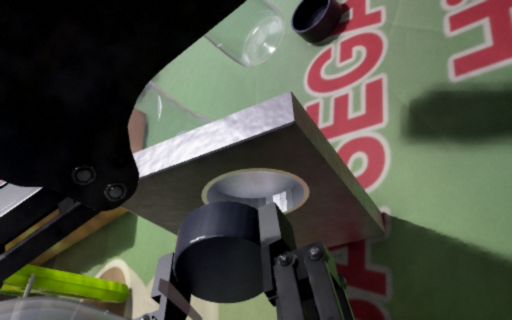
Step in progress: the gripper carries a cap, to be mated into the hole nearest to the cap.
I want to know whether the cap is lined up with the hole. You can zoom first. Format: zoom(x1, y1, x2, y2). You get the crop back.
zoom(100, 10, 380, 290)
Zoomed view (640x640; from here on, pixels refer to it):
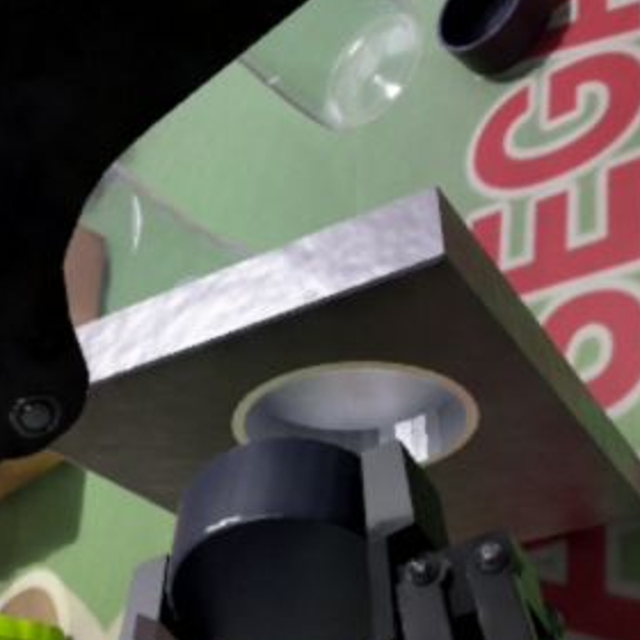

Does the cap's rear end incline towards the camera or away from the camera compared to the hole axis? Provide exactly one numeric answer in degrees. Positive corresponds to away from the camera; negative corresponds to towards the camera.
-22

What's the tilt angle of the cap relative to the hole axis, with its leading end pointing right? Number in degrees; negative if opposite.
1

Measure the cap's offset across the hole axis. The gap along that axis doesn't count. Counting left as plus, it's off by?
13 mm

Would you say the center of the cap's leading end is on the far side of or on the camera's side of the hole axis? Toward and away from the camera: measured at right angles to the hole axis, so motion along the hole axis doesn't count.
Camera's side

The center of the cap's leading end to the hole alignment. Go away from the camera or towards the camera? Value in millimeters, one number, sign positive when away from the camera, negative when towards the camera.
10

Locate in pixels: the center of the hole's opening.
(355,426)

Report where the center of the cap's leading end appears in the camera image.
(290,521)

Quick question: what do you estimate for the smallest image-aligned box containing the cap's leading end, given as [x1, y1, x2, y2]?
[179, 437, 401, 595]

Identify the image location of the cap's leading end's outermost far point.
(293,596)

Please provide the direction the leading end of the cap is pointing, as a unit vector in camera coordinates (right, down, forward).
[-0.02, -0.57, 0.82]

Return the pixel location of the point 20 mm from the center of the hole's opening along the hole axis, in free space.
(359,517)

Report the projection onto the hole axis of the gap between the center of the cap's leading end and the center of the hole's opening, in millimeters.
25 mm

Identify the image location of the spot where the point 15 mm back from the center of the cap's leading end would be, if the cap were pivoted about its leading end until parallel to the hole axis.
(290,603)
